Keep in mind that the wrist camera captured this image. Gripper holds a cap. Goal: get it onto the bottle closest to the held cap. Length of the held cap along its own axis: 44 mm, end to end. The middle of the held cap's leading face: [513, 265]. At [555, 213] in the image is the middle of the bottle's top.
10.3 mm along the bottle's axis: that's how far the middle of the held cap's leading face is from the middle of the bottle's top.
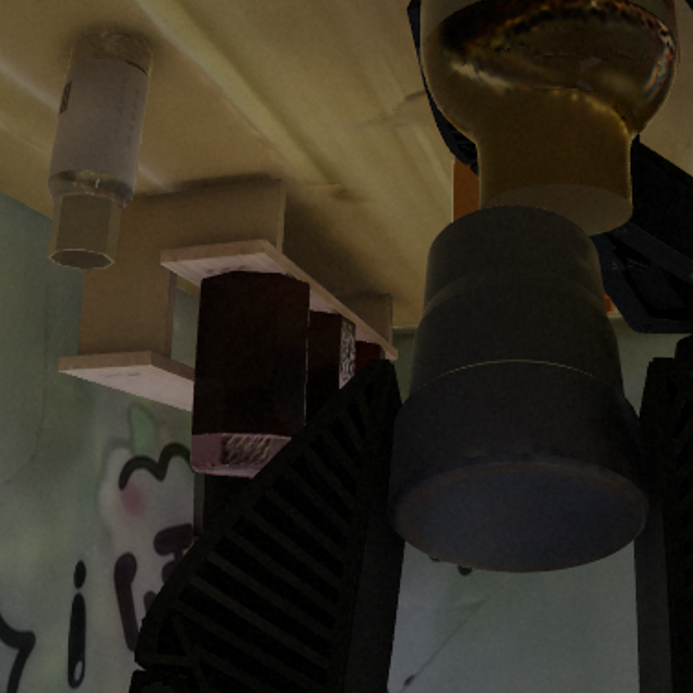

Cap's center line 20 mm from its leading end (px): [514, 369]
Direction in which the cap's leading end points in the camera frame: [0.04, -0.85, 0.53]
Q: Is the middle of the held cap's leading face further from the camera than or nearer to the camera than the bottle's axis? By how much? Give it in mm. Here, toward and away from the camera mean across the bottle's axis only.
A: Nearer, 4.3 mm
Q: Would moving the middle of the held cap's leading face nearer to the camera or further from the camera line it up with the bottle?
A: Further
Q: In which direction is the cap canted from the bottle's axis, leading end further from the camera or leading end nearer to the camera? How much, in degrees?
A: Further, 25 deg
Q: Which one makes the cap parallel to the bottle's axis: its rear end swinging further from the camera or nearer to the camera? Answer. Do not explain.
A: Further
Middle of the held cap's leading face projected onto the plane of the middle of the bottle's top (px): [512, 204]
